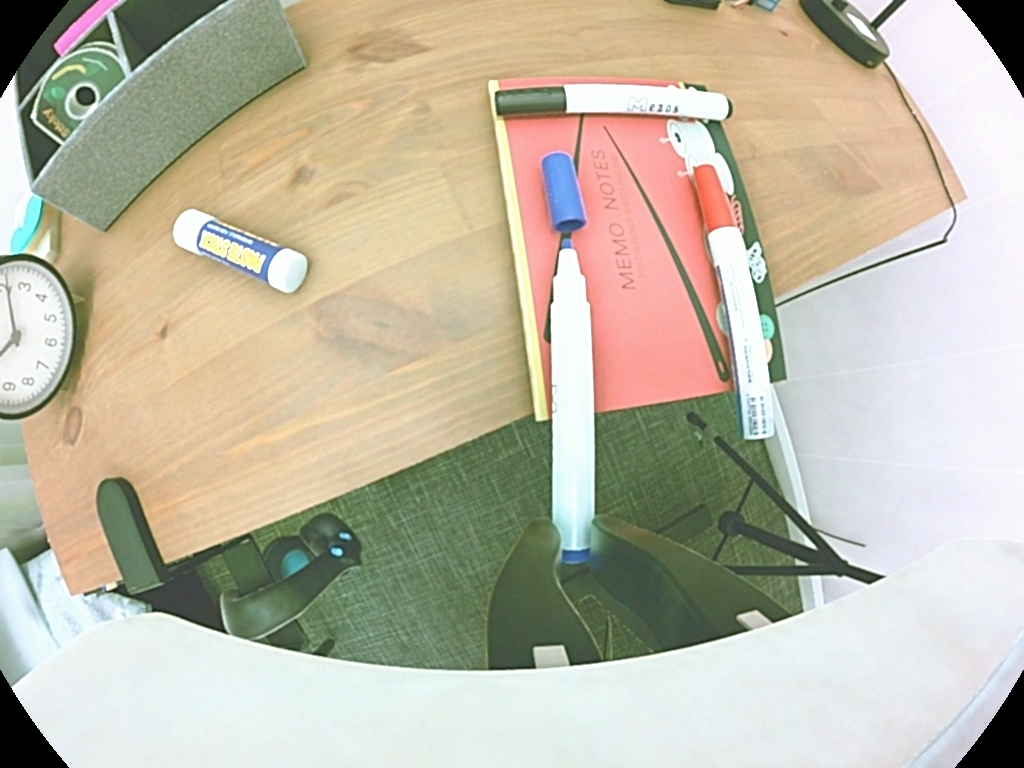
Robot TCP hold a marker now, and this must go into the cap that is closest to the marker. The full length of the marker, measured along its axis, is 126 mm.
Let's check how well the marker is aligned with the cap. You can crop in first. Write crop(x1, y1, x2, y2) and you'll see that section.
crop(530, 190, 630, 290)
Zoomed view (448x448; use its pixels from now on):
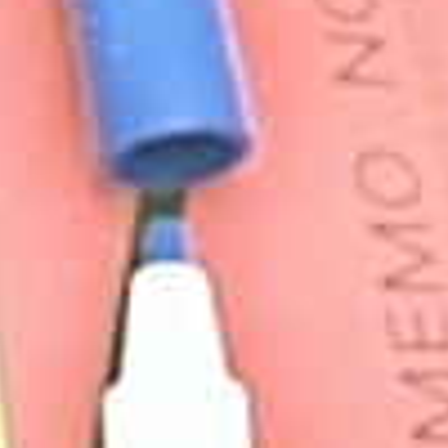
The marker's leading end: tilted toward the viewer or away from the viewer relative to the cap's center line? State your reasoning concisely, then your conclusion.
If it were straight, the marker would be seen about 68° from end-on
It's seen about 61° from end-on
Its tail end leans 68 - 61 = 7° toward the viewer, so its leading end points away from the viewer
Answer: Away
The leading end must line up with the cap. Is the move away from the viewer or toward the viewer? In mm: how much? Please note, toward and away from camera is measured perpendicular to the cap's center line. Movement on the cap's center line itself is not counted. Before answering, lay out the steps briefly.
Leading end at (165, 225), cap at (177, 159)
Gap along the axis ≈ 7.4 mm
Pushed straight in, it lands at (152, 155)
Its miss has a component of 8.1 px toward the viewer
Scale that way ≈ 4.33 px/mm
Offset = 8.1 / 4.33 = 1.9 mm
Answer: 1.9 mm away
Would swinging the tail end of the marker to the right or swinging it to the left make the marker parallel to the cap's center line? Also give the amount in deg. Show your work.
Leading end at (165, 225)
20 mm back along its center line: (175, 422)
If it were straight, that would be at (201, 429)
The difference has a component of 24.3 px to the left
At about 11.23 px/mm, that's 24.3 / 11.23 = 2.2 mm
Its tail end leans asin(2.2 / 20) = 6° that way, so its leading end points to the right
Answer: 6° right
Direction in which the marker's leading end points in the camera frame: [0.00, -0.99, 0.16]
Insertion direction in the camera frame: [-0.13, -0.99, 0.06]
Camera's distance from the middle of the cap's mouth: 17.5 cm
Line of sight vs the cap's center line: 66°
